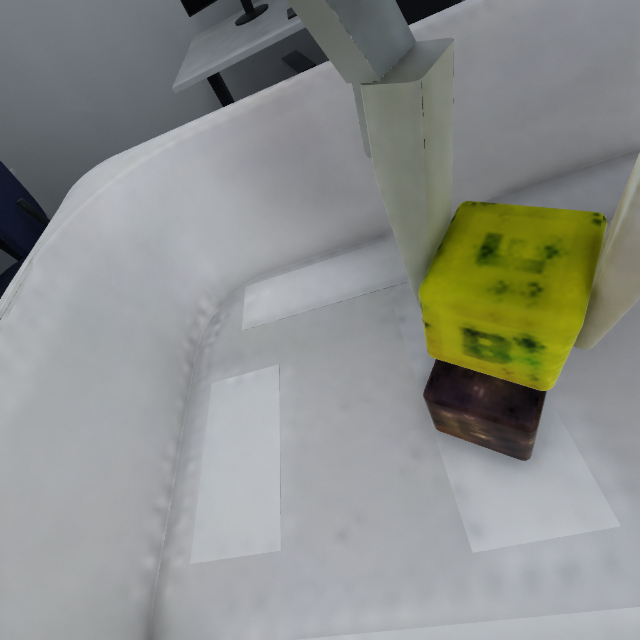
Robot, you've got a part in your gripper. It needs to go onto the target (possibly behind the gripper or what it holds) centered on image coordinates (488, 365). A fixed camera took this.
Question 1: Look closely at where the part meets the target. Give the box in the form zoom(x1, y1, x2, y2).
zoom(320, 120, 640, 440)
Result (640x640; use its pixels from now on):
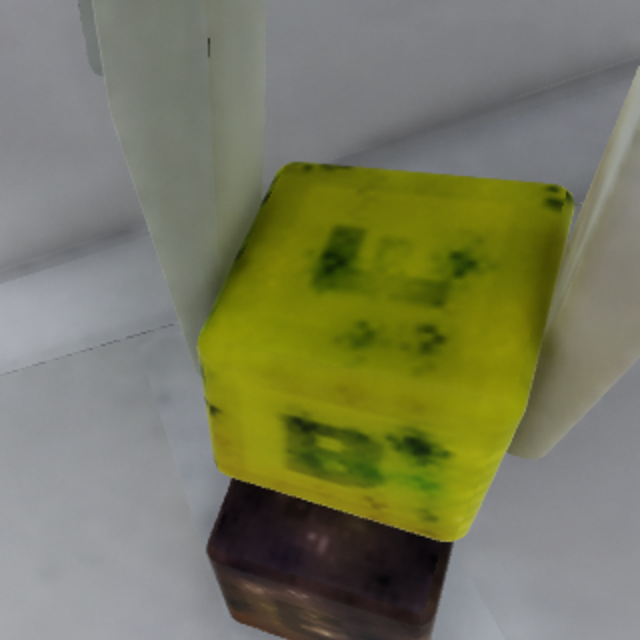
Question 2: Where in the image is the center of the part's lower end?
[359, 417]
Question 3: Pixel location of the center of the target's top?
[336, 490]
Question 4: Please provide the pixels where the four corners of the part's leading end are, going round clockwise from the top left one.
[282, 313], [510, 356], [458, 551], [212, 475]
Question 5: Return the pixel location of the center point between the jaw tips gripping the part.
[365, 373]
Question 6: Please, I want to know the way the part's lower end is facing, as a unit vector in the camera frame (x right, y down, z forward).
[0.30, 0.55, 0.78]
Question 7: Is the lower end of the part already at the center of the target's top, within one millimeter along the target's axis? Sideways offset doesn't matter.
No
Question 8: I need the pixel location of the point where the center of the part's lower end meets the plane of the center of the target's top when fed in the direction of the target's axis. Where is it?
[359, 456]
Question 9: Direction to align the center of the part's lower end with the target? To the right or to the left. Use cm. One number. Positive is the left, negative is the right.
0.4
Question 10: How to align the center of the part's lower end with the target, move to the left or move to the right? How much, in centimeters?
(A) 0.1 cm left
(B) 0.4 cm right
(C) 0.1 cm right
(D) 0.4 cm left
D
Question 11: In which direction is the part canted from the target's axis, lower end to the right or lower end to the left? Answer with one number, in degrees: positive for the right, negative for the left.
-4
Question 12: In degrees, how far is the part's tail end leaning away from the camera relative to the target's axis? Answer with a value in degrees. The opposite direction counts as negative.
0
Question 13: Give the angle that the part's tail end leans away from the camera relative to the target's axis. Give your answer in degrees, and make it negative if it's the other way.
0
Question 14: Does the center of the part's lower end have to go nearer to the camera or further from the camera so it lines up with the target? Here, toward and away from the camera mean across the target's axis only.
Nearer
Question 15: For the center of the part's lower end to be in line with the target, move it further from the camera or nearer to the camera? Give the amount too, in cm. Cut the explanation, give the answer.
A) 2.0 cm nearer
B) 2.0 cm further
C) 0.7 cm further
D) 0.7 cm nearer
D
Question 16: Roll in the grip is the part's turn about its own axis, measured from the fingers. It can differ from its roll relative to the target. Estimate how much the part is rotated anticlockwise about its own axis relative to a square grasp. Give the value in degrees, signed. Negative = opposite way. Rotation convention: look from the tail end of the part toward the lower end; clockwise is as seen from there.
1
